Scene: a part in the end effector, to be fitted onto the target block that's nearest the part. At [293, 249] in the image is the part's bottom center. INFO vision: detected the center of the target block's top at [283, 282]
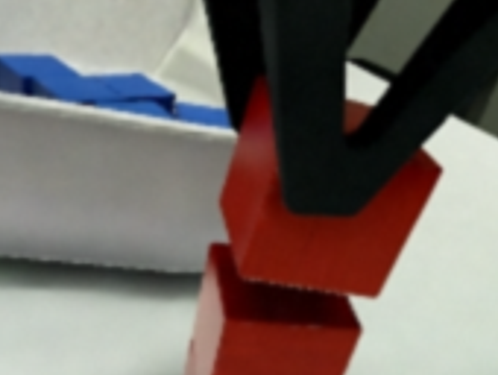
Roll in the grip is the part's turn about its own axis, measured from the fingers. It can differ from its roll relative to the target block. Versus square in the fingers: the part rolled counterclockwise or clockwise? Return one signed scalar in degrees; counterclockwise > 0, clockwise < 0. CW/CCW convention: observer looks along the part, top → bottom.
-8

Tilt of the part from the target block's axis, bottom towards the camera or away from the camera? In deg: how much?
2 deg towards

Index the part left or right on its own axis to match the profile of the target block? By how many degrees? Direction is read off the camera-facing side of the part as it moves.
1 deg left

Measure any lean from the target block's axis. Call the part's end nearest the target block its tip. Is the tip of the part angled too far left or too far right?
Too far left

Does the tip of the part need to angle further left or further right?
Further right

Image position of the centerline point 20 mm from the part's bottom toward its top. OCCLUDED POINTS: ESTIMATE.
[325, 168]

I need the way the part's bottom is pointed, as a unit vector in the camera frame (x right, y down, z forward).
[-0.31, 0.77, 0.56]

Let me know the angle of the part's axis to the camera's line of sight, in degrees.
63

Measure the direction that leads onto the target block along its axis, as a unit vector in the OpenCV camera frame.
[-0.22, 0.78, 0.58]

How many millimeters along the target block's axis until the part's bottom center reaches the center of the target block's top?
9.0 mm

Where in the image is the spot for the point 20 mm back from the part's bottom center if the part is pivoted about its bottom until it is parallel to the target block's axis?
[318, 167]

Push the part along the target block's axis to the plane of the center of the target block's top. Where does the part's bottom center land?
[284, 282]

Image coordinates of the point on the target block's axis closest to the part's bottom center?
[293, 249]
